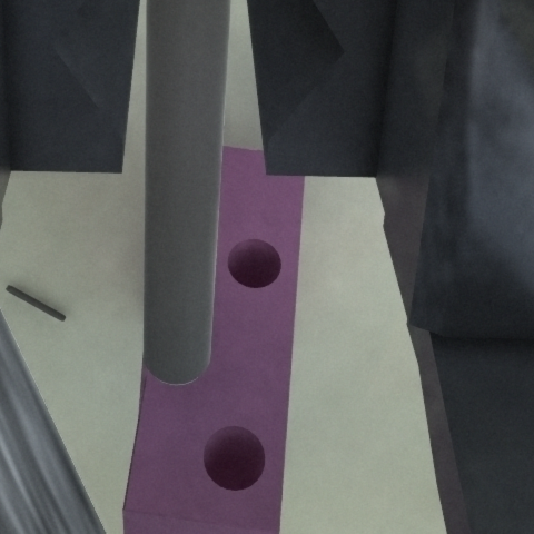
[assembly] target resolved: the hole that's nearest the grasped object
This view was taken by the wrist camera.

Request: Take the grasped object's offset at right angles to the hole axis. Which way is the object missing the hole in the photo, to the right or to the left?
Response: It's missing it to the left.

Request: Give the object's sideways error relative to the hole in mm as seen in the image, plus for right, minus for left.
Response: -12.1 mm
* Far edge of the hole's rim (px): (236,426)
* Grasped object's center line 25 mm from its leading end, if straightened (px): (179,288)
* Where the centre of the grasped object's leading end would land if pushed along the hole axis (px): (172,473)
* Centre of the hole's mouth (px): (234,457)

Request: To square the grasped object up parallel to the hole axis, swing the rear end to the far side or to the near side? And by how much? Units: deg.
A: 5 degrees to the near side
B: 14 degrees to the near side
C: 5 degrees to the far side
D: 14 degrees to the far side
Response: B

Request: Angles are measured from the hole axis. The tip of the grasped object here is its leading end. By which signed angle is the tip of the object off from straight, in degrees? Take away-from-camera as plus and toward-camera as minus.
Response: -14°

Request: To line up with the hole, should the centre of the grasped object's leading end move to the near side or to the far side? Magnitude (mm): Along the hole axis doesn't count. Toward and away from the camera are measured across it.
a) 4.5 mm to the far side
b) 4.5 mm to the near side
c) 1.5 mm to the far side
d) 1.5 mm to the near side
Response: a

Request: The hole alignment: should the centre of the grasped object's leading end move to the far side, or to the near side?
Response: Far side
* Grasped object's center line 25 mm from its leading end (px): (180,252)
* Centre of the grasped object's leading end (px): (176,361)

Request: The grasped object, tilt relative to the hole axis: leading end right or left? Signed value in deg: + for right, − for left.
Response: 1

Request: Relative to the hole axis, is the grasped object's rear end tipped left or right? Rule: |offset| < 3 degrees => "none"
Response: none
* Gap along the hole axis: 52.2 mm
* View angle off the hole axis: 20 degrees
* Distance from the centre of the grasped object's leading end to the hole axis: 12.9 mm
